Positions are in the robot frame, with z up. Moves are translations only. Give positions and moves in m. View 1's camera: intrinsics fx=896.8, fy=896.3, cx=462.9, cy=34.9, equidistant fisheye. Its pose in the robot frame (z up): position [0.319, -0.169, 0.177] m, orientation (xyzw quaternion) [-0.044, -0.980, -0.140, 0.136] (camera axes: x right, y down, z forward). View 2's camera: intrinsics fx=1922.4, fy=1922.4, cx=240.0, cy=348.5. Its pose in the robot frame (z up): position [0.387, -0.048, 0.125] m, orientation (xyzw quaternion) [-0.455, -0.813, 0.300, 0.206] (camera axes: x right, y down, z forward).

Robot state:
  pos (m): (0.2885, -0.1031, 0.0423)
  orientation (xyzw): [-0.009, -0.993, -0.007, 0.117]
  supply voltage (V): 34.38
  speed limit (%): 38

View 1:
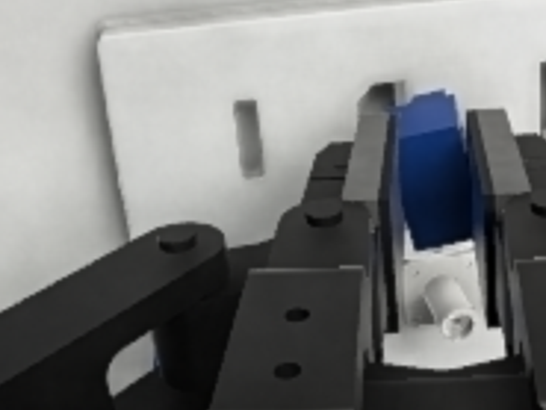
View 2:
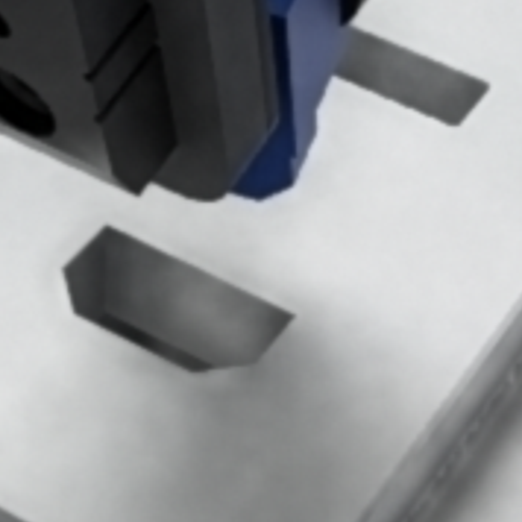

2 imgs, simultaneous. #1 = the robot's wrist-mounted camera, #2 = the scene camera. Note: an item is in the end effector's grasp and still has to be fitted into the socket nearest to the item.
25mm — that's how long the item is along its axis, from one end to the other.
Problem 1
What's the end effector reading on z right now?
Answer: 0.0423 m
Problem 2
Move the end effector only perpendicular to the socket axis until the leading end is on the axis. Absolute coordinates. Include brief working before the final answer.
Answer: Now at (0.2885, -0.1031, 0.0423)
Move by (0.0079, 0.0017, 0.0000)
x: 0.2885 + 0.0079 = 0.2964
y: -0.1031 + 0.0017 = -0.1014
z: 0.0423 + 0.0000 = 0.0423
=> (0.2964, -0.1014, 0.0423)
